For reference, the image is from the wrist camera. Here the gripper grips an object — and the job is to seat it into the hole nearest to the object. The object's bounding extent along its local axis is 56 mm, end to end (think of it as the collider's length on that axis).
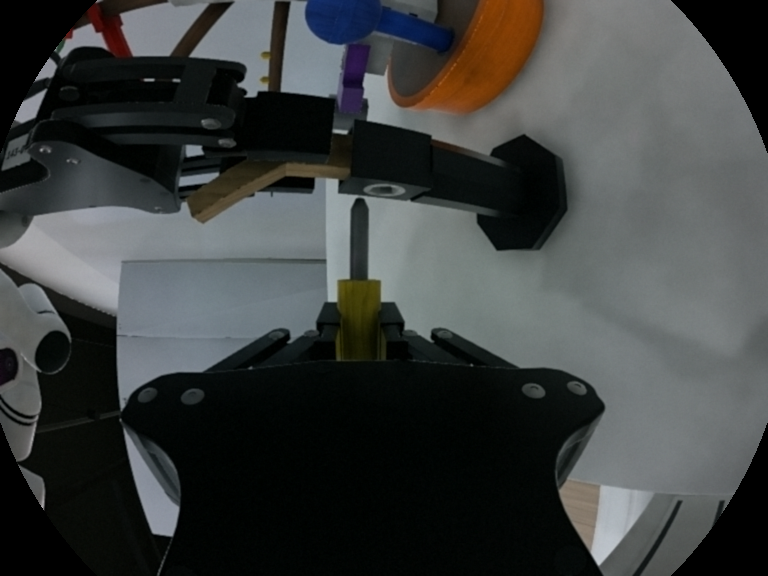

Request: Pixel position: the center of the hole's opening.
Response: (384, 190)

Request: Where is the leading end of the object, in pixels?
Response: (359, 198)

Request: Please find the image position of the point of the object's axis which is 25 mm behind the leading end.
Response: (358, 270)

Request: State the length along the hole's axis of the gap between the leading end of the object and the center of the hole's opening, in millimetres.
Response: 2.2

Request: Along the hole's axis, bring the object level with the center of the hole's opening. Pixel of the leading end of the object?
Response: (360, 192)

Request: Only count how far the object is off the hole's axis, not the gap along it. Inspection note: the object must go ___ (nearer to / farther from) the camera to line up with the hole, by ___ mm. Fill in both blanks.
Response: Nearer to, 3.0 mm

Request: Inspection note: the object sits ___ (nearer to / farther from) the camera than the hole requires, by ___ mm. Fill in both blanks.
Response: Farther from, 3.0 mm

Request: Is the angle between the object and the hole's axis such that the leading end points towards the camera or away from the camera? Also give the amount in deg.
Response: 1.1° towards

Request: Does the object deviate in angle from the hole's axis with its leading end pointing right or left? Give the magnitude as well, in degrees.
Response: 1.0° left

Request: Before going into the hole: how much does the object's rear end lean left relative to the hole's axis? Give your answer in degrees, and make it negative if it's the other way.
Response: -1.0
